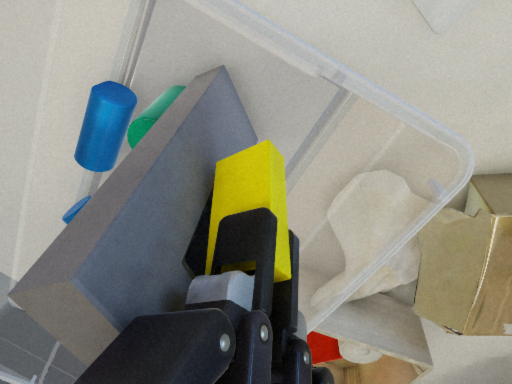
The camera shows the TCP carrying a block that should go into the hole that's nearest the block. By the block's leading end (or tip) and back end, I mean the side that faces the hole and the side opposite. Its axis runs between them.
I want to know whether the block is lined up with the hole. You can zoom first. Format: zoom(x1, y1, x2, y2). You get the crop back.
zoom(70, 154, 300, 384)
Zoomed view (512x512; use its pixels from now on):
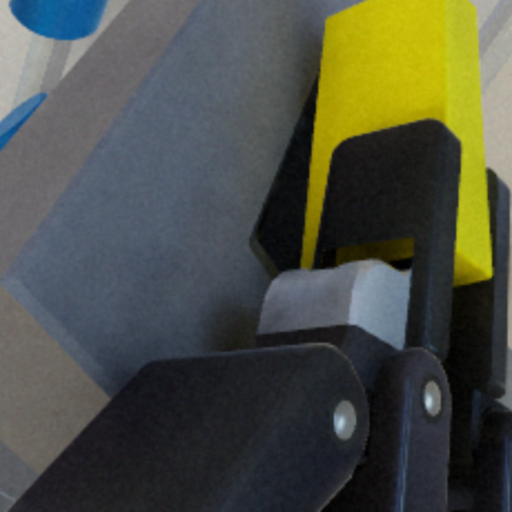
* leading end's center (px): (334, 153)
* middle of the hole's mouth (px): (322, 155)
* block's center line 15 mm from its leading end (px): (400, 130)
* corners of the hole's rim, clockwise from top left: (334, 35), (369, 100), (306, 311), (254, 236)
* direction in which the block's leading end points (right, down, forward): [-0.85, 0.32, 0.42]
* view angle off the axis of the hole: 64°
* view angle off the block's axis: 58°
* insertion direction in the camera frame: [-0.91, 0.25, 0.32]
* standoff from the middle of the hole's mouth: 6.1 mm
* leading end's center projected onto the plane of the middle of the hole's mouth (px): (307, 160)
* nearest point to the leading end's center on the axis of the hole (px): (349, 148)

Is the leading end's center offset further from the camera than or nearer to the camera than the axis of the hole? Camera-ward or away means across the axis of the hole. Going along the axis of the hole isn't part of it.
nearer

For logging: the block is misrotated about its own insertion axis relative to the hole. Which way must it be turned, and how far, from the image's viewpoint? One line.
clockwise 19 degrees

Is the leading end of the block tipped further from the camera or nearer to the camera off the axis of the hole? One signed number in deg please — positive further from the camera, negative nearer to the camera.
+6

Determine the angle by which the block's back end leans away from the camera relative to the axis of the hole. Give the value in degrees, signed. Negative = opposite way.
-6
